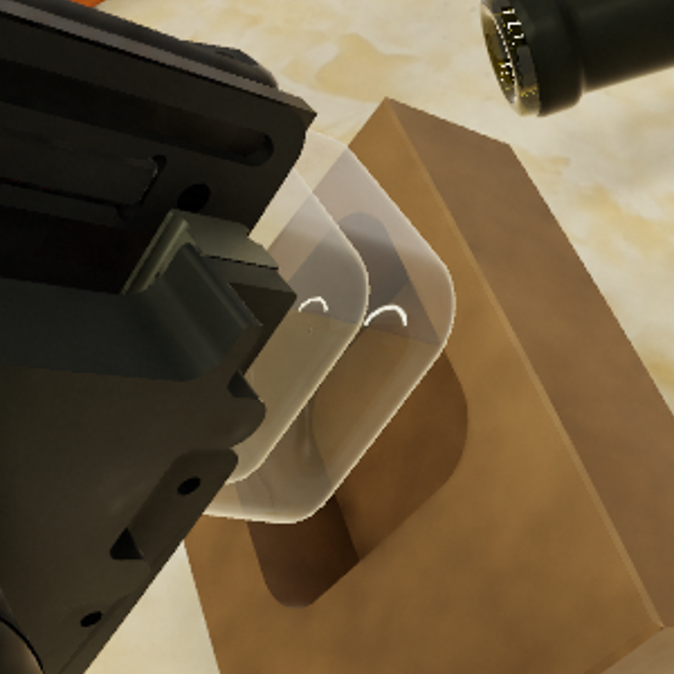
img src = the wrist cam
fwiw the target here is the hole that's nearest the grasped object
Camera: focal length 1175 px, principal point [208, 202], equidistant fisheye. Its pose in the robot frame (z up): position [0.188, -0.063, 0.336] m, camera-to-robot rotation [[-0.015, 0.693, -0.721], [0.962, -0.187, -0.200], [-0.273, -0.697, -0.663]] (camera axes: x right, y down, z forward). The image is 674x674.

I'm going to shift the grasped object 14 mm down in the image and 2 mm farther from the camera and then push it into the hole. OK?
No. Tilt the grasped object's tail end 3 deg farther from the camera, pivoting on its leading end. Twist it 10 deg clockwise, as seen from its tail end. Then make that move, and slide it straight in.

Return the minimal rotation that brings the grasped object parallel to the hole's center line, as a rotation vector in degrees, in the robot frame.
[3, 0, -1]

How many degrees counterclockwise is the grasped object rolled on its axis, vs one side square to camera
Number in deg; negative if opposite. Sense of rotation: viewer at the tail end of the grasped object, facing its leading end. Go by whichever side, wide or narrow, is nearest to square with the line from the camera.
-31

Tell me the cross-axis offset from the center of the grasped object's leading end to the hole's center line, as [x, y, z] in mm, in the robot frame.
[9.6, -5.9, -8.2]

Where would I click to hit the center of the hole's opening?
[324, 410]

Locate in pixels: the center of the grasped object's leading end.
[322, 330]

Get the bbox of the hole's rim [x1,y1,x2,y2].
[203, 186, 488, 631]

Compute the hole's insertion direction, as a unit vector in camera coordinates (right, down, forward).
[0.83, 0.23, 0.51]

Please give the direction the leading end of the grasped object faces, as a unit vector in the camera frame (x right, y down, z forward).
[0.80, 0.25, 0.54]

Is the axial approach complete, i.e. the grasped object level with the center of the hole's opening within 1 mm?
no

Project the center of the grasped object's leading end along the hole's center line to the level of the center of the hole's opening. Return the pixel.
[344, 335]

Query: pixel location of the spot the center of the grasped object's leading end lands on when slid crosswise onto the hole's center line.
[301, 406]
